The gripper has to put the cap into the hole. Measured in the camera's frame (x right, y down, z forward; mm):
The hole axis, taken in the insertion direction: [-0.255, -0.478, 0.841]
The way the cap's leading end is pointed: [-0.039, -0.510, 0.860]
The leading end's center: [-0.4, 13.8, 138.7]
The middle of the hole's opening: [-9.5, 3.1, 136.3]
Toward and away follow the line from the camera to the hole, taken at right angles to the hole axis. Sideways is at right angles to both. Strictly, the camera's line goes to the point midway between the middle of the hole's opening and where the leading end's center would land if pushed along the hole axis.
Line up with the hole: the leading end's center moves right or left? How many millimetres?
4 mm left
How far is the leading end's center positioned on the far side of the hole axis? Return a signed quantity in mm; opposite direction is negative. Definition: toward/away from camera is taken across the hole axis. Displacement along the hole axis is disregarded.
13
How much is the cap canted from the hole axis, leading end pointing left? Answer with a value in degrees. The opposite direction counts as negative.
-12
